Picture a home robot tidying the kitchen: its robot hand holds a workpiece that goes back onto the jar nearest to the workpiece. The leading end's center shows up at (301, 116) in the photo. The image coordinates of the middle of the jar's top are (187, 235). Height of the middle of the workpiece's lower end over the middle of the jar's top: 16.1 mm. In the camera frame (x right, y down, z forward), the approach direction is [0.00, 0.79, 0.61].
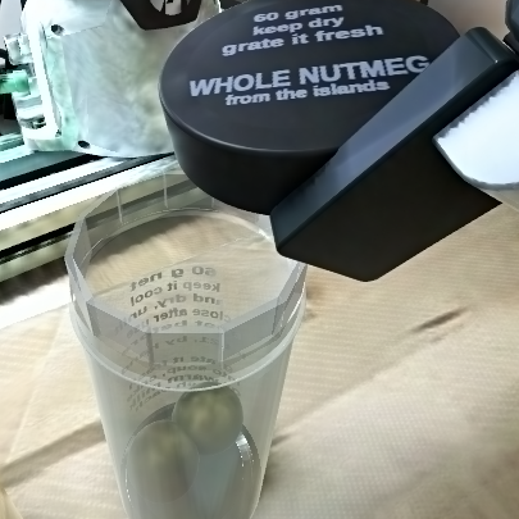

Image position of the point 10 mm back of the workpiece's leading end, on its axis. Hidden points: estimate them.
(300, 71)
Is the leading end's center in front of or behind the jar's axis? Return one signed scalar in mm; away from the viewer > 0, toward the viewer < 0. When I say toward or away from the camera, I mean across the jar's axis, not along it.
+19
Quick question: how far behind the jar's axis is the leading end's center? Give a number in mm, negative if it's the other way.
+19
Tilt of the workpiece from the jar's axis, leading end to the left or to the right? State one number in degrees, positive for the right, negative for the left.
+9
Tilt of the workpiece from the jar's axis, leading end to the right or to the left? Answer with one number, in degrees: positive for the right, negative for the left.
+9
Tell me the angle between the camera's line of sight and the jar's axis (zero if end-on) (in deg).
48°
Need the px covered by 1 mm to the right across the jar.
5.3
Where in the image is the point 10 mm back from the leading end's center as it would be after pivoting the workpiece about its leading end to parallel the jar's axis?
(309, 65)
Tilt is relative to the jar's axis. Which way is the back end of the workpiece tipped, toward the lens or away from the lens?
Toward the lens
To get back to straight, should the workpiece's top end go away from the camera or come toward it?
Away
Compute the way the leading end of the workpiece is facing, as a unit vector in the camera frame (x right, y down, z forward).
[0.19, 0.65, 0.73]
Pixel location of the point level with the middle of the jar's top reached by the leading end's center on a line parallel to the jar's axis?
(290, 185)
